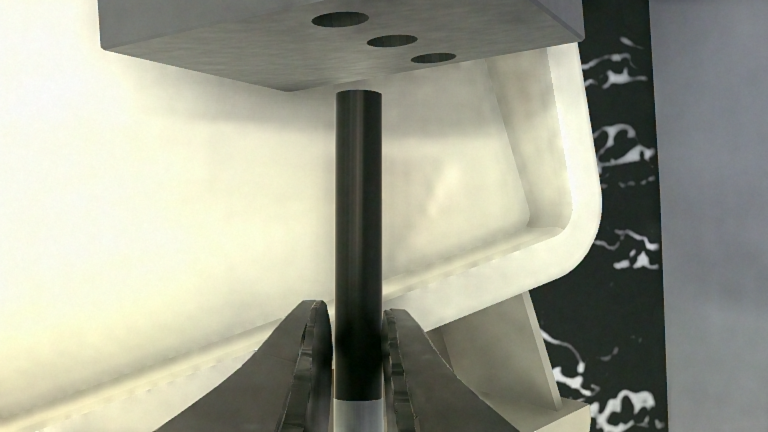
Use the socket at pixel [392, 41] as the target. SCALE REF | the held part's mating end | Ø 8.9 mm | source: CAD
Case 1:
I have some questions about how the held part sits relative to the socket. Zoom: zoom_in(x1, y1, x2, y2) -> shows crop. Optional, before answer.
zoom_in(230, 0, 530, 300)
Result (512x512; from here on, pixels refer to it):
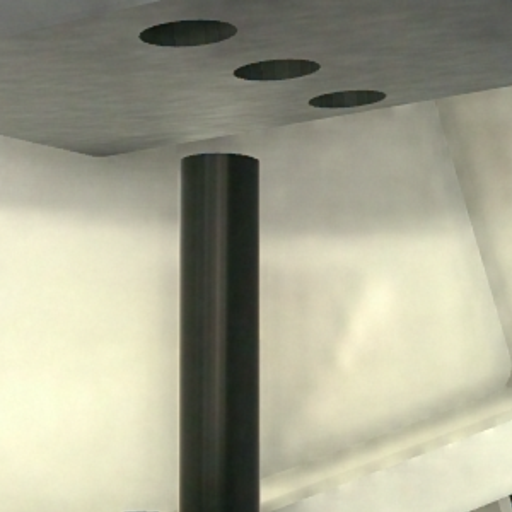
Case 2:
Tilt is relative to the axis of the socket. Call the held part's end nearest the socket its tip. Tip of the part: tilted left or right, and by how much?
Right by 4°
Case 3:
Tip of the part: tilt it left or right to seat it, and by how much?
Left by 4°
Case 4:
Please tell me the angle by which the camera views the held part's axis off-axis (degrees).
78°
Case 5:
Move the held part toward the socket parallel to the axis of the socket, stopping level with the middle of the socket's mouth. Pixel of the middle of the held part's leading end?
[213, 77]
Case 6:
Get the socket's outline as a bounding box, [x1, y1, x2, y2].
[233, 59, 320, 80]
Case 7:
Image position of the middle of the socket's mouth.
[276, 70]
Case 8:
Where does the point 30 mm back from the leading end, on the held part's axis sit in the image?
[219, 430]
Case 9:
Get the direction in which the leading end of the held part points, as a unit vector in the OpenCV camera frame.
[0.00, -1.00, 0.07]
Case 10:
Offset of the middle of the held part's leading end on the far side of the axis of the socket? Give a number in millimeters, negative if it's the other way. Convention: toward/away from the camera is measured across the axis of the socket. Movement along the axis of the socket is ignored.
+1.3
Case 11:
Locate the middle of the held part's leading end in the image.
[219, 161]
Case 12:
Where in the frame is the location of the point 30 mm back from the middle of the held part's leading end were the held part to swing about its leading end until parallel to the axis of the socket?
[239, 430]
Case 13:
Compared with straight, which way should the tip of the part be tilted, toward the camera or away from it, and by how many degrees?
Toward the camera, 2°
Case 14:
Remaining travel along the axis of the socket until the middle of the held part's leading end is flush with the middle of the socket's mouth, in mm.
9.5 mm
